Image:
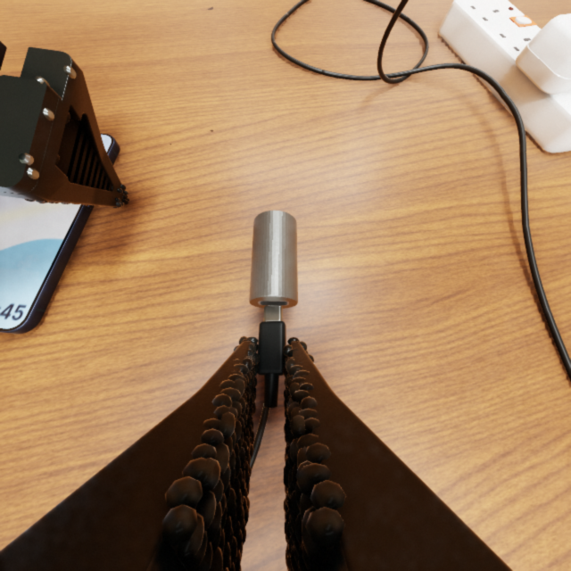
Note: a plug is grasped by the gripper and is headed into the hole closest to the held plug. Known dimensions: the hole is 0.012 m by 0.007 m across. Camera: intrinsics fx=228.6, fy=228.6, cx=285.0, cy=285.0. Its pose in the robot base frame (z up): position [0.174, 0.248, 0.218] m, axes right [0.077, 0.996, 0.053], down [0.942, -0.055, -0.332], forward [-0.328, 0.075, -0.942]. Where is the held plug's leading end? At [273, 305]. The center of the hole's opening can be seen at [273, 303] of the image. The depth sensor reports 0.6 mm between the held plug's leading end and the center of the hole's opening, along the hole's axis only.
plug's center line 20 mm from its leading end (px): [272, 351]
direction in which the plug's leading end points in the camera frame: [0.00, -0.91, 0.41]
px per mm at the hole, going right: 2.3
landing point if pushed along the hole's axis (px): [273, 304]

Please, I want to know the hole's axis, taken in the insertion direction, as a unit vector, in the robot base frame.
[-1.00, 0.08, 0.00]

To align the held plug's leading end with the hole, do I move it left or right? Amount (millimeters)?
0 mm

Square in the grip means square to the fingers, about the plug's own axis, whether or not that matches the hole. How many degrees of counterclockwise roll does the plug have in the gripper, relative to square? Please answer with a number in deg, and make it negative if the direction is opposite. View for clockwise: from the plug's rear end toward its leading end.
9.8

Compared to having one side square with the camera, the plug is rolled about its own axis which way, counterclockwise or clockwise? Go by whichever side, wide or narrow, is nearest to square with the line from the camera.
counterclockwise

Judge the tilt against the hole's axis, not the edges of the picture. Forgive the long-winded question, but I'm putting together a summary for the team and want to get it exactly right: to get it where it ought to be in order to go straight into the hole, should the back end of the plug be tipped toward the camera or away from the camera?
Away

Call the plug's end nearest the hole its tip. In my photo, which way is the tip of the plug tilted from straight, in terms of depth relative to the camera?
Away from the camera

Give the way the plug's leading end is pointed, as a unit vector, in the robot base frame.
[-0.99, 0.08, -0.09]
